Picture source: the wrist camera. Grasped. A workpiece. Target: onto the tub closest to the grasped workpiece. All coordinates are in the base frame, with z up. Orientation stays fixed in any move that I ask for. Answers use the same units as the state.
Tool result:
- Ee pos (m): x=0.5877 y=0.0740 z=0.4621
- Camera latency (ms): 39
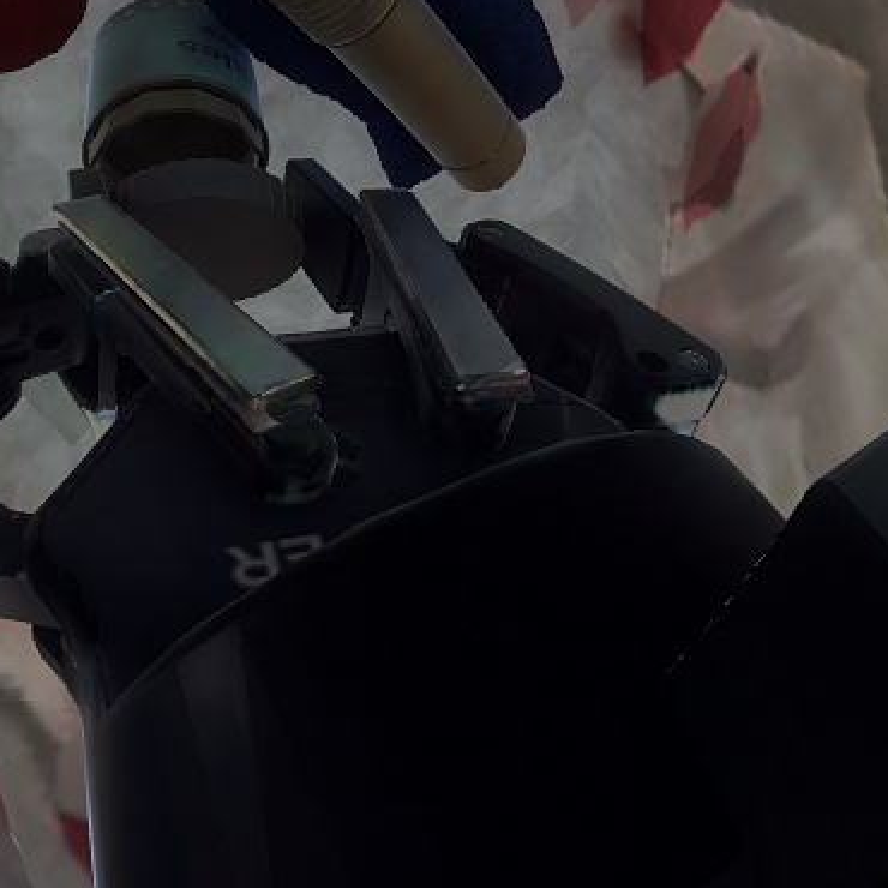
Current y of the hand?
0.0740

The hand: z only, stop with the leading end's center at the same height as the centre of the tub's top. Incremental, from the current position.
x=0.0000 y=0.0000 z=-0.0091

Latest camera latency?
39 ms
